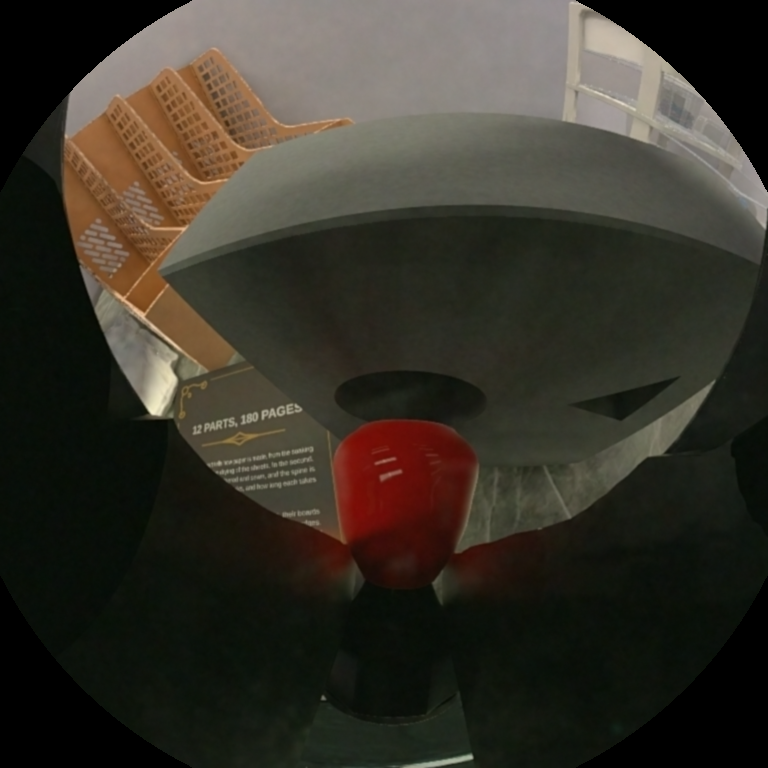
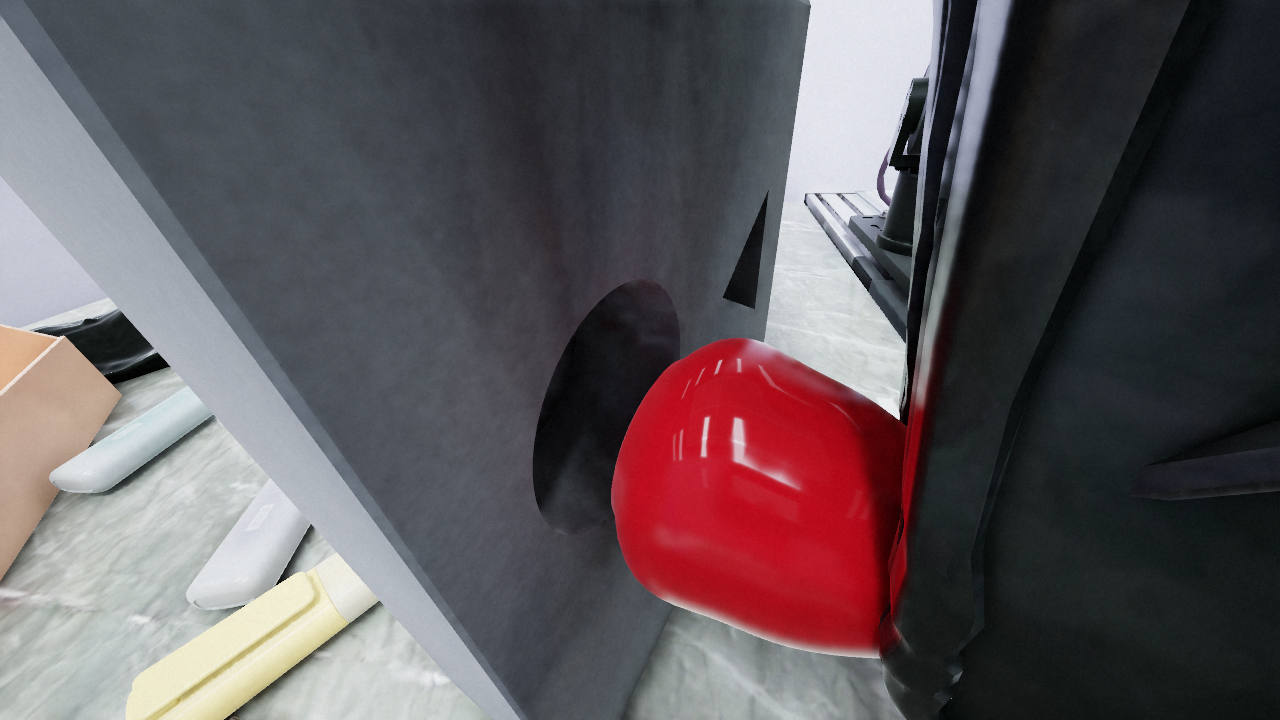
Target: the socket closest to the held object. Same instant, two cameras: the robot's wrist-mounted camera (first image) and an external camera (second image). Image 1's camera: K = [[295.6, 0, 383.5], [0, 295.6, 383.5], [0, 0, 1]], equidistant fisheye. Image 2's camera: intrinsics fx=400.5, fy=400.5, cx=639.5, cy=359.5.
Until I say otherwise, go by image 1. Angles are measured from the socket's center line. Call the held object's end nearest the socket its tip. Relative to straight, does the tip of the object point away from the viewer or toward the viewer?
toward

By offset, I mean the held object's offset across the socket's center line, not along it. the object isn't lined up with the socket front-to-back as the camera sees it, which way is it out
back, away from the camera

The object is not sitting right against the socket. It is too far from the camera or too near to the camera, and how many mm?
Too far from the camera, by 2.9 mm.

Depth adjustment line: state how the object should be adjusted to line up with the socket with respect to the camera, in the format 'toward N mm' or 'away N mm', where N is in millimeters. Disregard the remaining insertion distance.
toward 2.9 mm
